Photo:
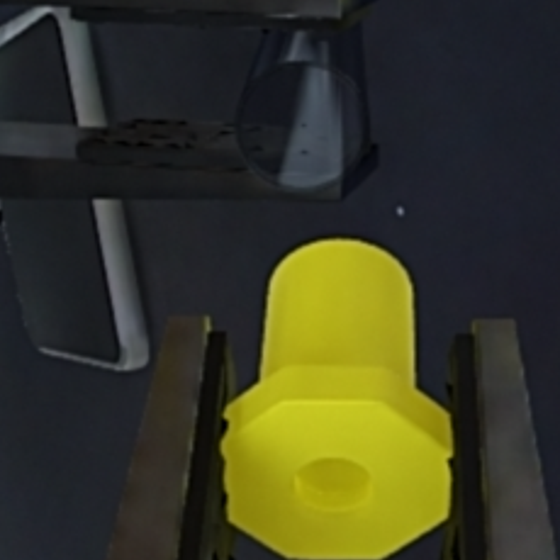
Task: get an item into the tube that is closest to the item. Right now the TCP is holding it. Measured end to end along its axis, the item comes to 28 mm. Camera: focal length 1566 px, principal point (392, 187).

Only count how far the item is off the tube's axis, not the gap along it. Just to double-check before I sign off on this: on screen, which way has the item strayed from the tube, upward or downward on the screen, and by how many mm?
Downward, 10 mm
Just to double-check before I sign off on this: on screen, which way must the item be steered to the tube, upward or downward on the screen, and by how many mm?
Upward, 10 mm
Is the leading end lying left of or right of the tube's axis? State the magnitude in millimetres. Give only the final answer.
5 mm right
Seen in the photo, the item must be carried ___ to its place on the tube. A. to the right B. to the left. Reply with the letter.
B
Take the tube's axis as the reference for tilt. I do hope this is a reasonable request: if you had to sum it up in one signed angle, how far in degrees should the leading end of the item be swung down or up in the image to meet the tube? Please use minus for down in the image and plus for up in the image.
-24.3°
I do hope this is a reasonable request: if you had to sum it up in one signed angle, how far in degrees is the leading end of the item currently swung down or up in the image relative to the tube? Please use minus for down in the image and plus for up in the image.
+24.3°
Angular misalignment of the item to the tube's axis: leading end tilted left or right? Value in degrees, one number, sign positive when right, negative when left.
1.6
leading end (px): (340, 292)
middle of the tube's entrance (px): (302, 127)
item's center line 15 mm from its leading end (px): (337, 387)
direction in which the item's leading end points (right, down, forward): [0.00, -0.62, 0.79]
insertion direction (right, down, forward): [-0.03, -0.24, 0.97]
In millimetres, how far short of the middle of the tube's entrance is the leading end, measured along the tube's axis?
Can't tell exactly from nearly end-on: probably 38 to 61 mm. A look from the side would settle it.
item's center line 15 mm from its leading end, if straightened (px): (340, 336)
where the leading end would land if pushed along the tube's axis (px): (341, 197)
